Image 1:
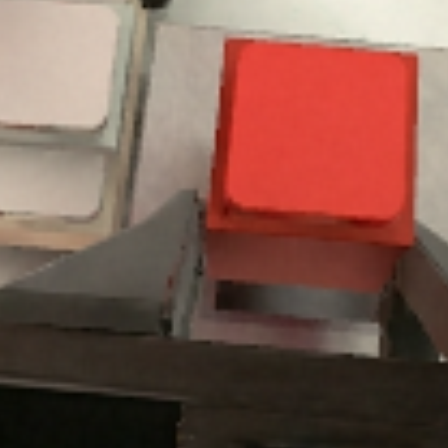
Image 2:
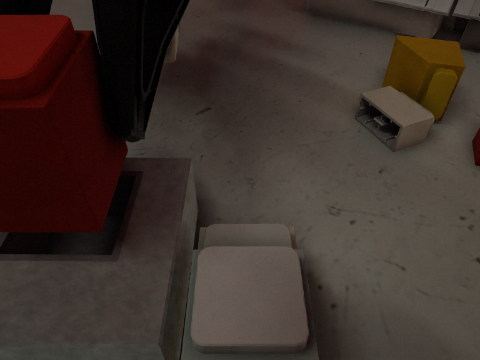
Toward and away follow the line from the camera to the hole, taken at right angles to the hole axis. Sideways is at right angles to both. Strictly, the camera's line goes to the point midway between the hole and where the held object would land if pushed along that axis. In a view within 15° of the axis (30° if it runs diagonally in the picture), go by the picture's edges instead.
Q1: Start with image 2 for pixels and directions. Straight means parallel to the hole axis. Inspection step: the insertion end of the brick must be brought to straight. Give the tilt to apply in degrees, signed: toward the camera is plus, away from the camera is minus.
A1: 2°
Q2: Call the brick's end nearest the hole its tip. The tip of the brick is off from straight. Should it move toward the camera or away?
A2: toward
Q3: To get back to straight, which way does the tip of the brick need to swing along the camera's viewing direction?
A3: Toward the camera
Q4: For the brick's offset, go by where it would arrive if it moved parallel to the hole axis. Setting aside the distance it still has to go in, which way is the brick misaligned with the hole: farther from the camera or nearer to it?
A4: Nearer
